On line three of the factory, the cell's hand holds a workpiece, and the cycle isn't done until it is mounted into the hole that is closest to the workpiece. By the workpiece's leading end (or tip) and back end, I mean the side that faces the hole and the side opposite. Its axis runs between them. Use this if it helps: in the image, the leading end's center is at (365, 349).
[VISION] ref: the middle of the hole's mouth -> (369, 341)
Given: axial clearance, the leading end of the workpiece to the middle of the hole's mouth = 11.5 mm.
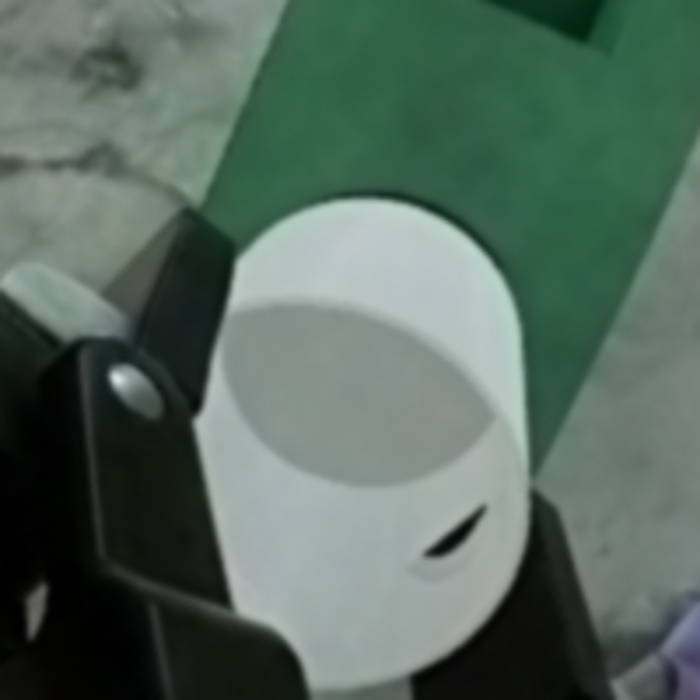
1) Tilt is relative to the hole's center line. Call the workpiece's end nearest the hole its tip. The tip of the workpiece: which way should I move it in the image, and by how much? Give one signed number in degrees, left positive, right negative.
4°
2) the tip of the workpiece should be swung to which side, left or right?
left
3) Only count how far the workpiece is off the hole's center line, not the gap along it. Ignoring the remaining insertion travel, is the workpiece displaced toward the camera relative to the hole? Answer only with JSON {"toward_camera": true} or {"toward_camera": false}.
{"toward_camera": true}
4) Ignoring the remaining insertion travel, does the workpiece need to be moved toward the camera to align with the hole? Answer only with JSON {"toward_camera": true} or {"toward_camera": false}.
{"toward_camera": false}
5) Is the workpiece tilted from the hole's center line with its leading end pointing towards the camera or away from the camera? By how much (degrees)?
towards, 5 deg
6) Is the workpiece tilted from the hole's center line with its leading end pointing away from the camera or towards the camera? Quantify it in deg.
towards, 5 deg
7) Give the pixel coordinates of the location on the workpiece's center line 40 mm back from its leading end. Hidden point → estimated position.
(319, 471)
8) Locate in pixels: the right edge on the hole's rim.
(518, 361)
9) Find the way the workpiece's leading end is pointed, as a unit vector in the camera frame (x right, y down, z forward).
[0.19, -0.14, 0.97]
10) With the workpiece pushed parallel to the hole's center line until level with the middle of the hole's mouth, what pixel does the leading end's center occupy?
(369, 328)
